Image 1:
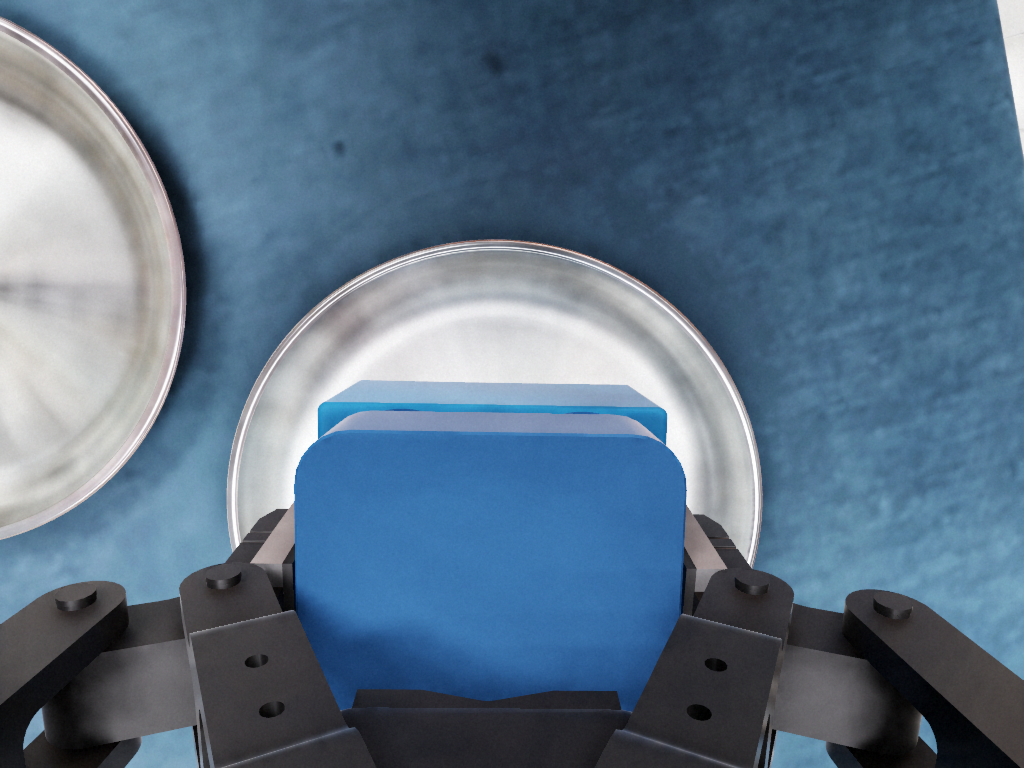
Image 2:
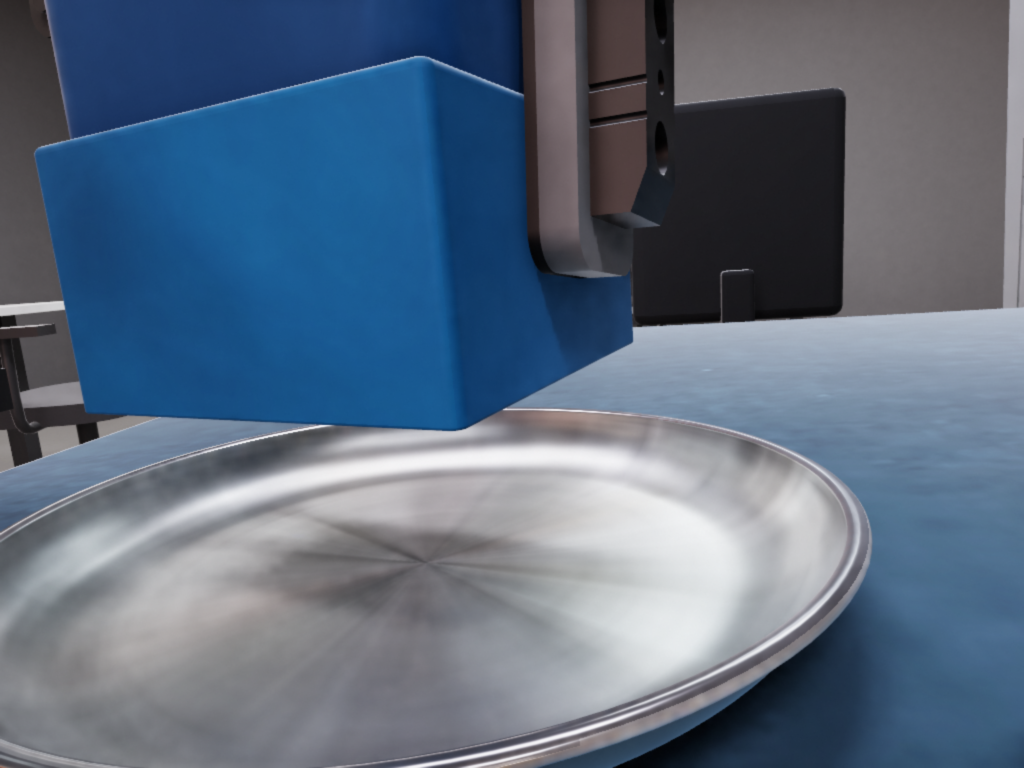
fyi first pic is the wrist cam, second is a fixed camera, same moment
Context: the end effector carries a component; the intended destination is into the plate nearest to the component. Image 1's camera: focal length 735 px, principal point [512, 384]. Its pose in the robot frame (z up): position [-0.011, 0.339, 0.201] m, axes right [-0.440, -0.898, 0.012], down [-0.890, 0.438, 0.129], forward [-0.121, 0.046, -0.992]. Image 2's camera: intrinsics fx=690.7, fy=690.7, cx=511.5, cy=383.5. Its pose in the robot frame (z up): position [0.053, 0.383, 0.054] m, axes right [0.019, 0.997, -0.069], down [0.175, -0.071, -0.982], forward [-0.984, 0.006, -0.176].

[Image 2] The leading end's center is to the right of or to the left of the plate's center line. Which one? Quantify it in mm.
left, 3 mm
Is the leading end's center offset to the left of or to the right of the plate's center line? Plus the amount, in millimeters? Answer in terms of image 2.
left, 3 mm
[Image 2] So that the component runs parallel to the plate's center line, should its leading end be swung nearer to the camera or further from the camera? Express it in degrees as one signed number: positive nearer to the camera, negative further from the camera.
0
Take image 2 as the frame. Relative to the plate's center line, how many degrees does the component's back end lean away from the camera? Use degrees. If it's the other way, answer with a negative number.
0
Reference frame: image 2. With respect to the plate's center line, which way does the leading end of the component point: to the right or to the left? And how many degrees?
right, 1 deg
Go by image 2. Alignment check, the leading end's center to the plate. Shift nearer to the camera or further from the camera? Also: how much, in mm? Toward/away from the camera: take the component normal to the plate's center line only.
further, 5 mm
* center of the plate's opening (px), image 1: [496, 512]
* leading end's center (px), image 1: [492, 516]
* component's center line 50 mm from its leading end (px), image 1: [489, 607]
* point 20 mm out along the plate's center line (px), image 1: [496, 537]
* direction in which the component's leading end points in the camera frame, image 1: [-0.02, -0.12, 0.99]
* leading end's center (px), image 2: [391, 373]
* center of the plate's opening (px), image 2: [419, 493]
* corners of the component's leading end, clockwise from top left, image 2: [80, 414], [359, 346], [635, 342], [461, 432]
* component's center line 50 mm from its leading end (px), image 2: [353, 39]
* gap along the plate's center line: 22 mm
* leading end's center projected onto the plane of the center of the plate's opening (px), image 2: [404, 505]
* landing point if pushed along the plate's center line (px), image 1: [493, 490]
